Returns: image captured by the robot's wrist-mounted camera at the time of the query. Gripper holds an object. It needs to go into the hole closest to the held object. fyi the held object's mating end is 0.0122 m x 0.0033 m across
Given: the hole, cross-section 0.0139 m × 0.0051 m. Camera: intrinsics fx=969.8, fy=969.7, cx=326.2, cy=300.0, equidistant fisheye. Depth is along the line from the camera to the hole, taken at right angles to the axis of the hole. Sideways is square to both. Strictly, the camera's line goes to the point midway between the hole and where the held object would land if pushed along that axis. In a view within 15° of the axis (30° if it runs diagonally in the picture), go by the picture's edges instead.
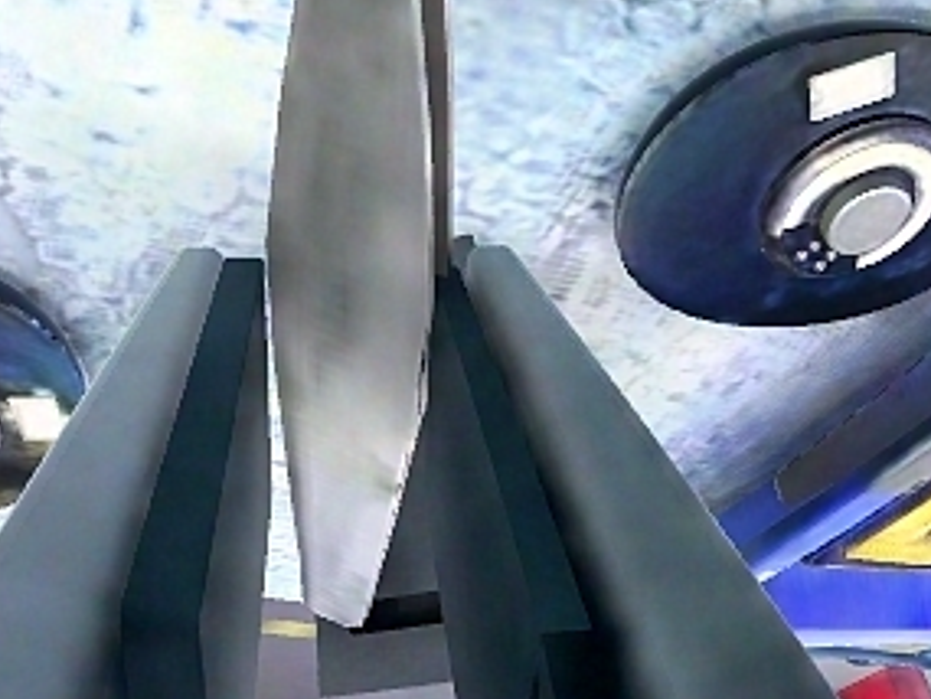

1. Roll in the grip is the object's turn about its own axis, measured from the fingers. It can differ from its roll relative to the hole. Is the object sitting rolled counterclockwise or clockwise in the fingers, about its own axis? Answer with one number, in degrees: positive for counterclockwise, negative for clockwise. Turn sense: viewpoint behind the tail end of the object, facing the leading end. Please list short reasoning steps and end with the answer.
Across its leading end, its midline runs from [310, 602] to [358, 623]
Square in the fingers, that would run from [307, 612] to [360, 612]
So it's rolled about 26° clockwise
Answer: -26
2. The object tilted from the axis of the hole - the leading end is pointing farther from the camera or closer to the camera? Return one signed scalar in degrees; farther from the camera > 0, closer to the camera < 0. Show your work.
Leading end at [334, 613]
50 mm back along its center line: [346, 435]
If it were straight, that would be at [217, 439]
The difference has a component of 51.7 px closer to the camera
At about 8.55 px/mm, that's 51.7 / 8.55 = 6.0 mm
Its tail end leans asin(6.0 / 50) = 7° that way, so its leading end points farther from the camera
Answer: 7
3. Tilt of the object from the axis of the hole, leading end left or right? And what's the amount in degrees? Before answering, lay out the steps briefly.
Leading end at [334, 613]
50 mm back along its center line: [346, 435]
If it were straight, that would be at [217, 439]
The difference has a component of 112.8 px right
At about 10.34 px/mm, that's 112.8 / 10.34 = 10.9 mm
Its tail end leans asin(10.9 / 50) = 13° that way, so its leading end points left
Answer: 13 degrees left
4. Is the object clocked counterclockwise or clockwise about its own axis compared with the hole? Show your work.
Across its leading end, its midline runs from [310, 602] to [358, 623]
Matched to the hole, that would run from [307, 614] to [360, 611]
So it's rolled about 29° clockwise
Answer: clockwise
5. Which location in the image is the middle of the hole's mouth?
[396, 613]
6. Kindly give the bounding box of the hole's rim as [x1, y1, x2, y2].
[347, 589, 446, 636]
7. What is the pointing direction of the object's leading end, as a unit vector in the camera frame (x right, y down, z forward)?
[-0.02, 0.62, 0.78]
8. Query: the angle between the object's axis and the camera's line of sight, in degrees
20
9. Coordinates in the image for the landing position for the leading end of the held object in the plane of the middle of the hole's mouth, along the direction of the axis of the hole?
[338, 619]
